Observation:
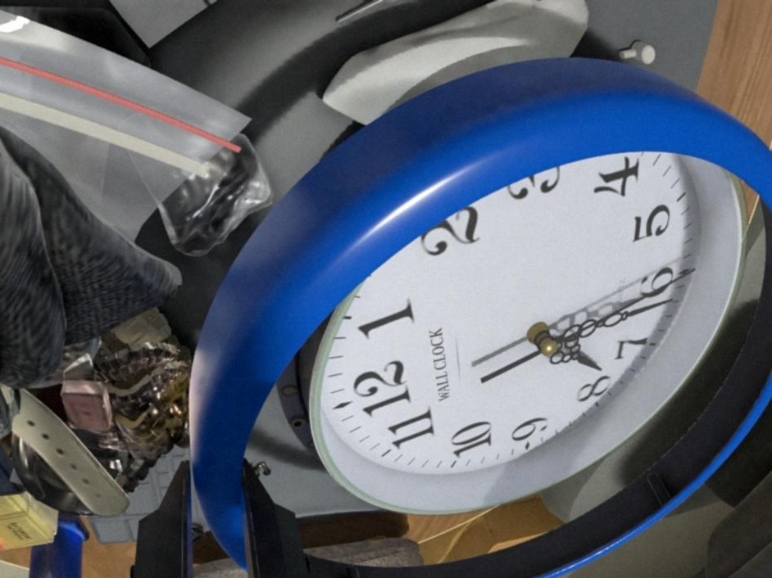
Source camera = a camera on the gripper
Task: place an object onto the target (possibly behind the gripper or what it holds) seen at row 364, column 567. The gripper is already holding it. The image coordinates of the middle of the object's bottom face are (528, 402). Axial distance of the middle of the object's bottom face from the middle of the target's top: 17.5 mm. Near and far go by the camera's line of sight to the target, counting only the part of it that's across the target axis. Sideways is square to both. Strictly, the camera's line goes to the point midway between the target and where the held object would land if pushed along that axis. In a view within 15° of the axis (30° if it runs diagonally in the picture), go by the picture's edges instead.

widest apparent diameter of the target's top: 511 px
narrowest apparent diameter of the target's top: 316 px
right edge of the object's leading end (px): (766, 217)
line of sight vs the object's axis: 55°
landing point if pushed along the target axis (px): (508, 370)
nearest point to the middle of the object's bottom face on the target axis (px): (588, 394)

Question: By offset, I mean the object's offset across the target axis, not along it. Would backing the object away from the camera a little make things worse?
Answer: No

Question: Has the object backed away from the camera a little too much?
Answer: No

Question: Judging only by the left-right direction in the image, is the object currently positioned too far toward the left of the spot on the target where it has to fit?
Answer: Yes

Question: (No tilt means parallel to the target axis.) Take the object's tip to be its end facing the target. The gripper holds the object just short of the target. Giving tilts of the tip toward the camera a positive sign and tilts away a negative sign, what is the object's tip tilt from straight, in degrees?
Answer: -4°

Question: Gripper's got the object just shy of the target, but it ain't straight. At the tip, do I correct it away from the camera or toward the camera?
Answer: Toward
